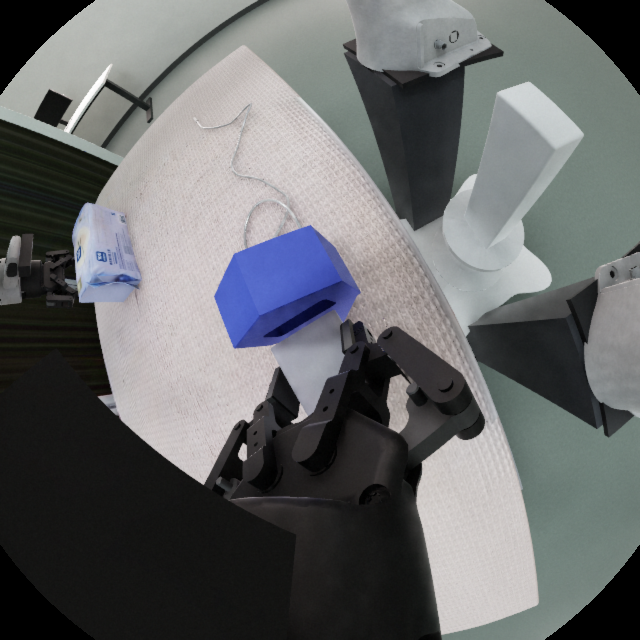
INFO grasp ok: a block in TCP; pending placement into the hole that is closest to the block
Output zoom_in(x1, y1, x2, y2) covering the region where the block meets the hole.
zoom_in(210, 260, 350, 400)
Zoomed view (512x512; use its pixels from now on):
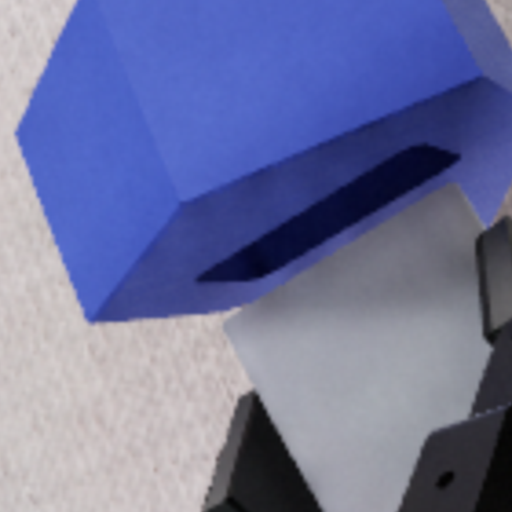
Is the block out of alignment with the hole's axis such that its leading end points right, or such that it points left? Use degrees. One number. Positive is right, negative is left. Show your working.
Leading end at (348, 265)
30 mm back along its center line: (430, 405)
If it were straight, that would be at (420, 411)
The difference has a component of 12.0 px right
At about 5.55 px/mm, that's 12.0 / 5.55 = 2.2 mm
Its back end leans asin(2.2 / 30) = 4° that way, so its leading end points left
=> -4
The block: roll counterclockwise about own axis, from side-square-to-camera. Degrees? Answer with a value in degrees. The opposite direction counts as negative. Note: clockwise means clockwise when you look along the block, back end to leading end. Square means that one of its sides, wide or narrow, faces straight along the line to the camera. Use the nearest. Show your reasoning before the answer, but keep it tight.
Across its leading end, its midline runs from (237, 333) to (462, 195)
Square to the camera, that would run from (234, 331) to (462, 198)
So it's rolled about 5° counterclockwise
=> +5
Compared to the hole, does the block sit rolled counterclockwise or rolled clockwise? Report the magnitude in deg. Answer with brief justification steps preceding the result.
Across its leading end, its midline runs from (237, 333) to (462, 195)
Matched to the hole, that would run from (251, 334) to (454, 189)
So it's rolled about 16° clockwise
=> clockwise, 16°
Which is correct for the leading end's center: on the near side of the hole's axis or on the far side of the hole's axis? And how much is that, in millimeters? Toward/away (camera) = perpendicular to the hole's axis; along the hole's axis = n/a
Can't tell exactly from this view: probably between 2.0 mm to the far side and 14.0 mm to the far side. I'd look again from closer, or from another side.
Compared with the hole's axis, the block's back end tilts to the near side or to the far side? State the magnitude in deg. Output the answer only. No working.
near side, 3°
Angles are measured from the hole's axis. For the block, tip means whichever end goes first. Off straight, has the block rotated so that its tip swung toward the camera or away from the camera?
Away from the camera
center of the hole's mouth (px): (329, 219)
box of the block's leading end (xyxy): [214, 178, 467, 339]
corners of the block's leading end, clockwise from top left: (214, 325), (456, 178), (467, 211), (257, 339)
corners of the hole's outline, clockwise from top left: (185, 283), (416, 141), (467, 157), (259, 280)
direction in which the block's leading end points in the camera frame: [-0.50, -0.83, 0.25]
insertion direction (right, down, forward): [-0.44, -0.87, 0.20]
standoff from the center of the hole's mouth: 8.7 mm
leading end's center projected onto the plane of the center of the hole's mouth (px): (328, 224)
